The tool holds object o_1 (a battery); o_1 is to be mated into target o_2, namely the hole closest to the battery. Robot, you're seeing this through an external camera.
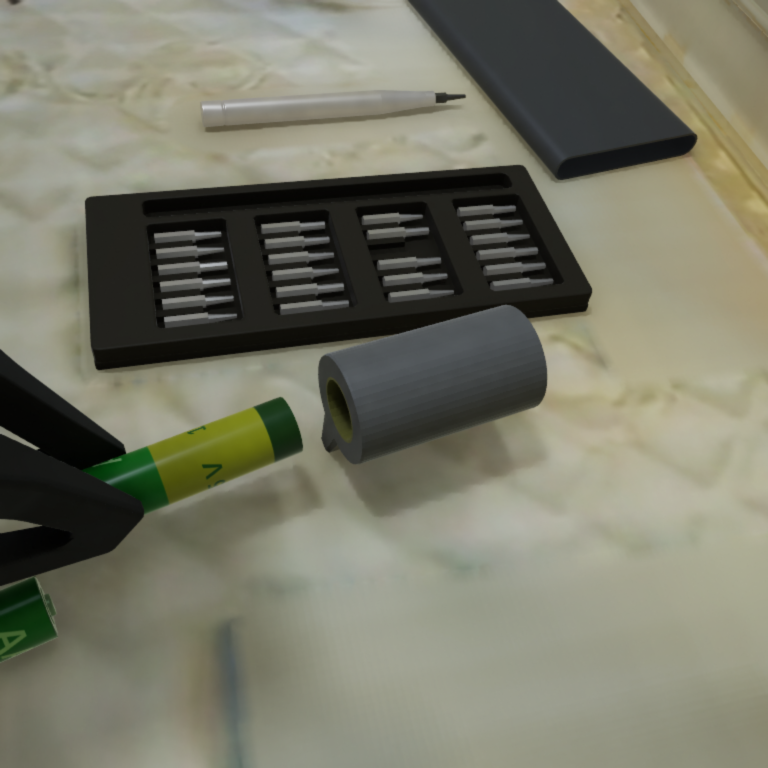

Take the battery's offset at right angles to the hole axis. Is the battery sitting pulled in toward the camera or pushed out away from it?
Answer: Pushed out away from the camera, 2.3 mm.
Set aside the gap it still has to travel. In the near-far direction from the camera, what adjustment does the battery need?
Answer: Move it nearer the camera.
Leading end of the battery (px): [291, 424]
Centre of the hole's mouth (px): [339, 410]
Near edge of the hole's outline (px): [347, 407]
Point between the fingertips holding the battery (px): [120, 497]
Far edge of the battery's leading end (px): [285, 426]
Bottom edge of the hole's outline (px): [348, 440]
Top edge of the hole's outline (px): [330, 379]
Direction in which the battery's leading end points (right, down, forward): [0.88, -0.34, 0.34]
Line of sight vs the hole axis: 74°
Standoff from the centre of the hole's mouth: 1.13 cm
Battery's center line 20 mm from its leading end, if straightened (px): [208, 449]
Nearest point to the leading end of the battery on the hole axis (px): [294, 423]
